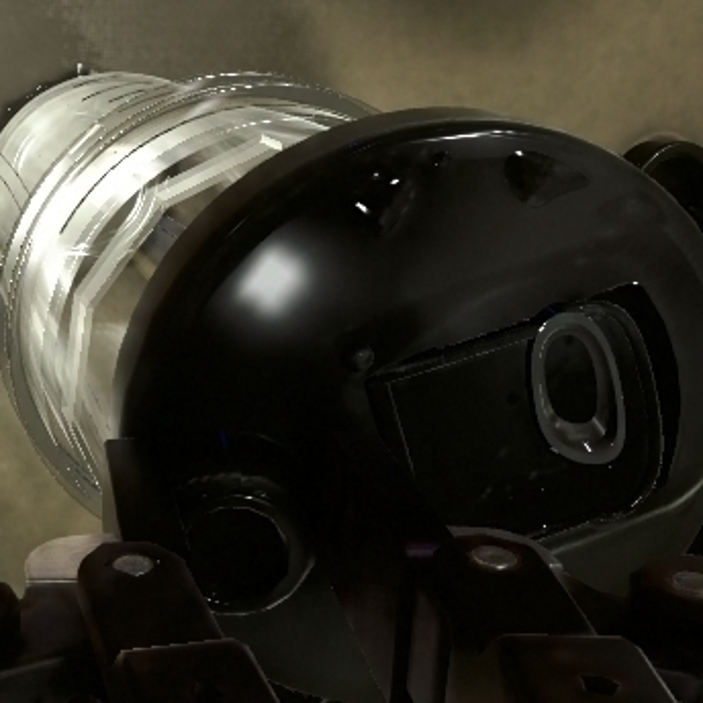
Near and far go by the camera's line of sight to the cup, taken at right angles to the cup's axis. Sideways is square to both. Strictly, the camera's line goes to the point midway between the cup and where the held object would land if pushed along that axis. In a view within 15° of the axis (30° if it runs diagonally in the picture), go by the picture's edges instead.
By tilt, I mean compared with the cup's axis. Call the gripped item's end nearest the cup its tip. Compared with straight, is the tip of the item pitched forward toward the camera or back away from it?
The tip is pitched back away from the camera.
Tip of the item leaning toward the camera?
No
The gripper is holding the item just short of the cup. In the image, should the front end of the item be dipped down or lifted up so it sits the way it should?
down
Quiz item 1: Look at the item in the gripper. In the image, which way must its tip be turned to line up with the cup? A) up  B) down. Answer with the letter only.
B
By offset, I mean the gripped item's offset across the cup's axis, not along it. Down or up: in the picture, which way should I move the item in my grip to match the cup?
down
